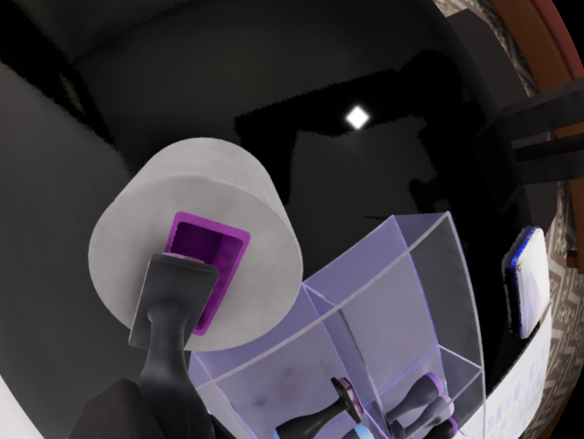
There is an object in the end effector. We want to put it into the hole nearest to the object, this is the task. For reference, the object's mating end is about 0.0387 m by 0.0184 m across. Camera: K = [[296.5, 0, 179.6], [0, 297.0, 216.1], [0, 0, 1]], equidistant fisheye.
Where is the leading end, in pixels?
(169, 295)

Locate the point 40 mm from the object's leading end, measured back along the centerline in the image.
(163, 415)

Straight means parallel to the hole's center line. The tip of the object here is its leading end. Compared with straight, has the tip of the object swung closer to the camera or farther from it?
closer

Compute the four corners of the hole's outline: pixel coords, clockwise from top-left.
(178, 220), (244, 240), (202, 331), (149, 315)

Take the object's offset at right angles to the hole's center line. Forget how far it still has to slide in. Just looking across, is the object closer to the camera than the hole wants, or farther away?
farther away

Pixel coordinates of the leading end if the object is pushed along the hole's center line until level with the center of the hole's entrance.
(170, 290)

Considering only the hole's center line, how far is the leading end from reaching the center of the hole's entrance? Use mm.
2.5 mm

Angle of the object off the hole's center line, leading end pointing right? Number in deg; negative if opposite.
-8

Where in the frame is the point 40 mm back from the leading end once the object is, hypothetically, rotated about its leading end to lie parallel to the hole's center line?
(139, 409)

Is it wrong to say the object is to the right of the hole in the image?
Yes

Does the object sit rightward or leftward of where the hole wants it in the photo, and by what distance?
Leftward, 6.1 mm

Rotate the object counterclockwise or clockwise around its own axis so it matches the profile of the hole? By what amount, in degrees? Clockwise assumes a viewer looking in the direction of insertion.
0°
